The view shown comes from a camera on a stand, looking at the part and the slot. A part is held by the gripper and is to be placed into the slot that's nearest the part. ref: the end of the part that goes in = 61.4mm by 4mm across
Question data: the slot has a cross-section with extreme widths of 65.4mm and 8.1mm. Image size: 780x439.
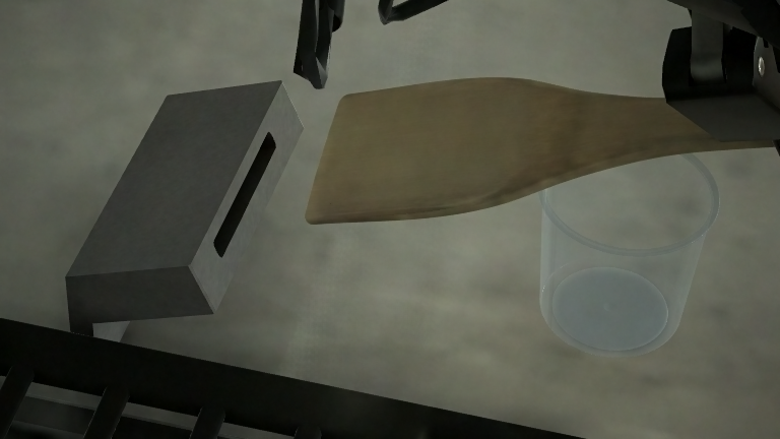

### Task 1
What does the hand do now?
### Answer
Turn the part 11° clockwise, as seen from its tail end. Shift the part 9.5 mm toward the bottom of the picture and 12.7 mm further from the camera. Then guide it straight in.
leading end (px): [320, 158]
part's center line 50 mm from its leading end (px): [447, 147]
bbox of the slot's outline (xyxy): [212, 129, 277, 260]
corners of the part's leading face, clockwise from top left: [336, 99], [339, 104], [304, 221], [301, 215]
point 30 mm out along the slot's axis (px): [316, 185]
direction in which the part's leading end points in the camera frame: [-0.90, 0.07, 0.43]
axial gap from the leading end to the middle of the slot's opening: 39.4 mm
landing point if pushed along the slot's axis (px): [226, 169]
